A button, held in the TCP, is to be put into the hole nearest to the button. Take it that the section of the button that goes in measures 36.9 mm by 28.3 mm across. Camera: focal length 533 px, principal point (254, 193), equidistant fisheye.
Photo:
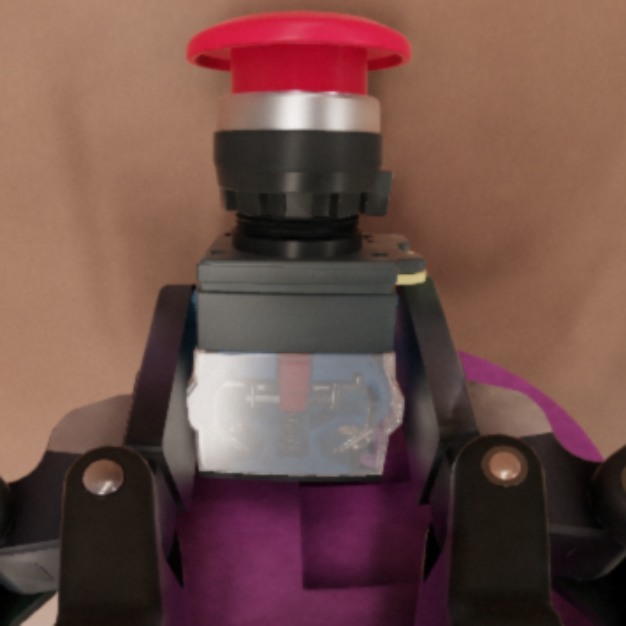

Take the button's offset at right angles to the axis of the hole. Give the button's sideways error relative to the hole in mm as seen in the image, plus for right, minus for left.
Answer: -24.6 mm
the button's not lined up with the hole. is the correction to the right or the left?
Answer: to the right
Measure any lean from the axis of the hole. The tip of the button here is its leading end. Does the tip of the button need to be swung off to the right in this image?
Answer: No.
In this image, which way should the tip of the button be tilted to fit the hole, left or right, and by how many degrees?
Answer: Left, 8 degrees
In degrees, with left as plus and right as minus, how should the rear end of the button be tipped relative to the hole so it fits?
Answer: -8°
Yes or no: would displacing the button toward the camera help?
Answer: Yes
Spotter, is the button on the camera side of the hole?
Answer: No
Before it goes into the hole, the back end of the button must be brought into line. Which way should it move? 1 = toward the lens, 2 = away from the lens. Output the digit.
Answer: 1
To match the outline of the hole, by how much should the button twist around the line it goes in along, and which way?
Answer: Anticlockwise, 3°.
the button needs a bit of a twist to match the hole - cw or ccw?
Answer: ccw
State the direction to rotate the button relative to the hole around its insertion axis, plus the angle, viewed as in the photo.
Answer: counterclockwise, 3°
